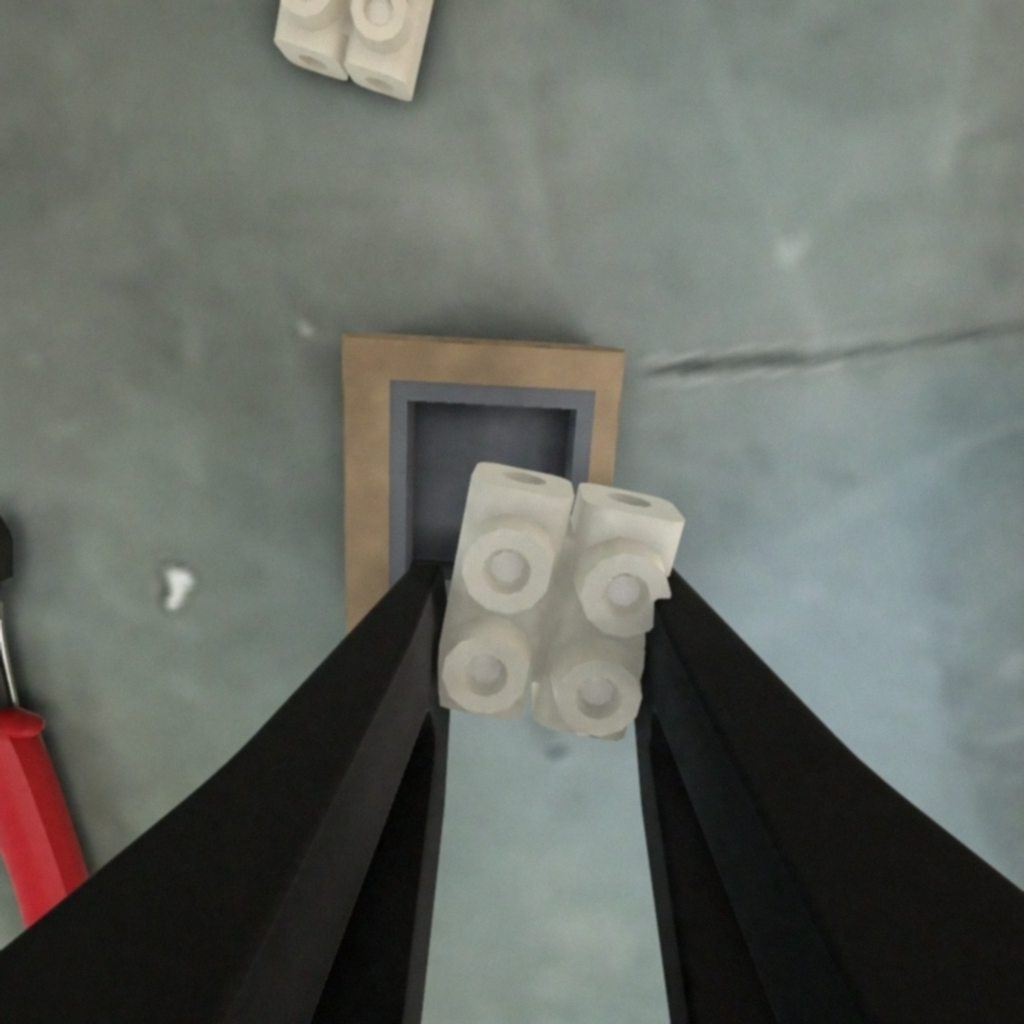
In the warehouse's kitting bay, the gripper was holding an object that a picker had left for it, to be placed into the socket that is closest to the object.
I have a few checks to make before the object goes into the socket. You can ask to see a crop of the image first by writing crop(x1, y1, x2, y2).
crop(220, 330, 670, 780)
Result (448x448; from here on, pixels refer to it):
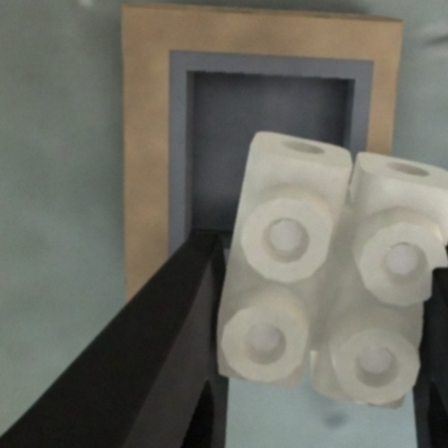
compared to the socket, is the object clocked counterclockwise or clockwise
clockwise
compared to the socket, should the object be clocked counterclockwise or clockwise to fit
counterclockwise
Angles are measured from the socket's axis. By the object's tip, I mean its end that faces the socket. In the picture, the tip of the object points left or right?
right
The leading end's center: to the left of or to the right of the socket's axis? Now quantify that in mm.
right, 7 mm
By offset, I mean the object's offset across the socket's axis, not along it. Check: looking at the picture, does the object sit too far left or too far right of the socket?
Too far right
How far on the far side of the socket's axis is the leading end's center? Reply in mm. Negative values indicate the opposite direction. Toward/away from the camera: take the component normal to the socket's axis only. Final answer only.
4
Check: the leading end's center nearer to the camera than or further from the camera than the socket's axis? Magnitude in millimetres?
further, 4 mm
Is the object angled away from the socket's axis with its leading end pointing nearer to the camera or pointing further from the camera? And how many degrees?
further, 1.2 degrees
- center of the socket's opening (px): [267, 165]
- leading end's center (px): [329, 249]
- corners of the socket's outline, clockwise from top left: [186, 70], [355, 78], [341, 254], [184, 247]
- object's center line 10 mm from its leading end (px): [331, 285]
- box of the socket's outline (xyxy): [184, 70, 355, 254]
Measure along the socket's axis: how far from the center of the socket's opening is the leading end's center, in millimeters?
Can't tell exactly when looking along the axis: probably 18 to 29 mm. A side view would settle it.
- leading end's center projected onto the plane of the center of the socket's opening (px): [315, 186]
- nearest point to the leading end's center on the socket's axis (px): [263, 223]
